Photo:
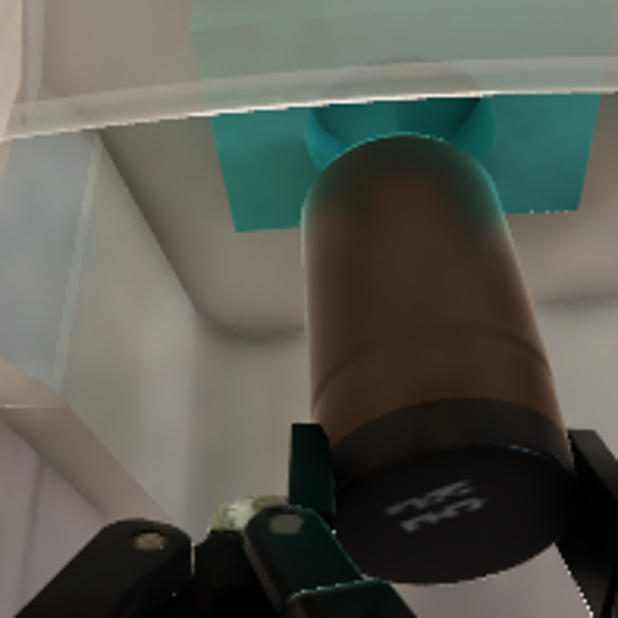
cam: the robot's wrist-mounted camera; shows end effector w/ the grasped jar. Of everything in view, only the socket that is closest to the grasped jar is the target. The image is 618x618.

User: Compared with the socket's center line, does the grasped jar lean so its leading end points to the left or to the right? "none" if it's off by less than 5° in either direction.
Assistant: none
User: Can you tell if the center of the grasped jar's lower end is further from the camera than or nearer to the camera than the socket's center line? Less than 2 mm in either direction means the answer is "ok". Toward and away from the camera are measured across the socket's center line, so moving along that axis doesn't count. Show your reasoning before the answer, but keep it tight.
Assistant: Leading end at (398, 207), socket at (401, 133)
Gap along the axis ≈ 20.1 mm
Pushed straight in, it lands at (391, 152)
Its miss has a component of 18.1 px further from the camera
Scale that way ≈ 2.78 px/mm
Offset = 18.1 / 2.78 = 6.5 mm
Final answer: further
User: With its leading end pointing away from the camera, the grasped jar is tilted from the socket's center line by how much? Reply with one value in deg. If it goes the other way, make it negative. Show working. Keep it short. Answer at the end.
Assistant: If it were straight, the grasped jar would be seen about 47° from end-on
It's seen about 38° from end-on
Its tail end leans 47 - 38 = 9° nearer to the camera, so its leading end points further from the camera
Final answer: 9
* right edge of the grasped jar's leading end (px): (488, 194)
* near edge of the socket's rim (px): (390, 58)
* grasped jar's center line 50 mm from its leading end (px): (424, 354)
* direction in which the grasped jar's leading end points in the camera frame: [0.01, -0.74, 0.68]
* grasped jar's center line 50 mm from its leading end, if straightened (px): (417, 377)
